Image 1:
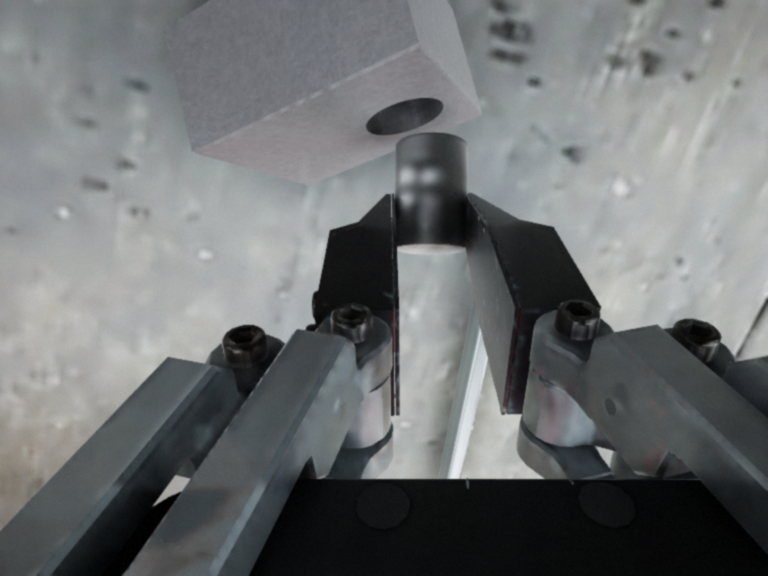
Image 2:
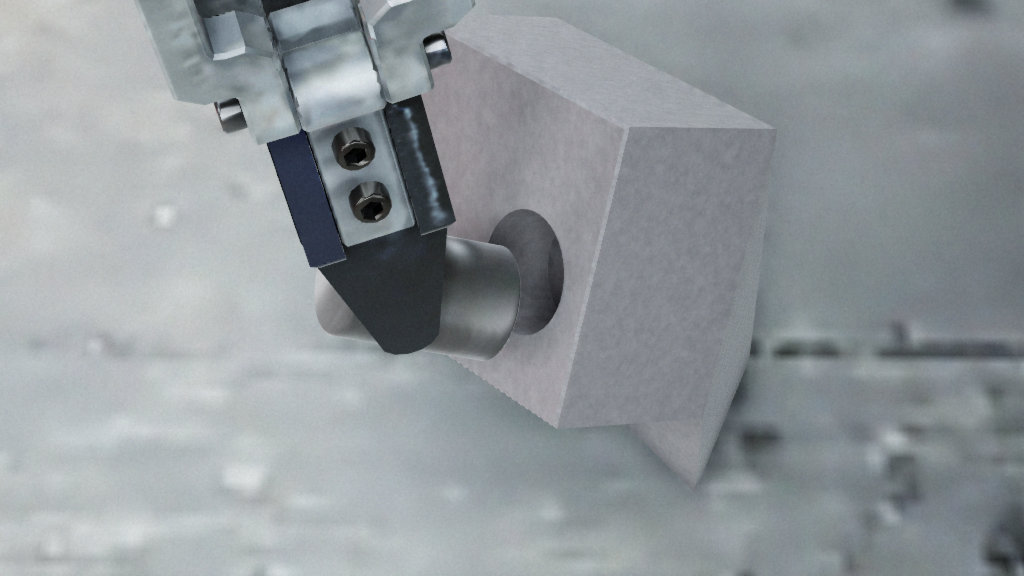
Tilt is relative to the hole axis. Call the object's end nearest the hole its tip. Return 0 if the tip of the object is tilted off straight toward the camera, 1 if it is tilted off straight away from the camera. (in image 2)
0
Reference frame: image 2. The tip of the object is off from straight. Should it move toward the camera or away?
away
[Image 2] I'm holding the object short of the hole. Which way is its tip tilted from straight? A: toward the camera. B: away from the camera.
A
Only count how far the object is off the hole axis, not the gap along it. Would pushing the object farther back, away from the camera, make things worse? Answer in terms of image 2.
No
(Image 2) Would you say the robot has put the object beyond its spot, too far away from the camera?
No
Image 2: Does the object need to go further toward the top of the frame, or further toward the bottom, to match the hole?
Further toward the top
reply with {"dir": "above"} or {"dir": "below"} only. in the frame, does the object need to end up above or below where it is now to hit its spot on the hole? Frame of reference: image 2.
{"dir": "above"}
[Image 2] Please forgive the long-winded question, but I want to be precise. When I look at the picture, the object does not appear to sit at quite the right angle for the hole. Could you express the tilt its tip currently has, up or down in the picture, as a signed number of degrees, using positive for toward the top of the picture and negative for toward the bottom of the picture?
-10°
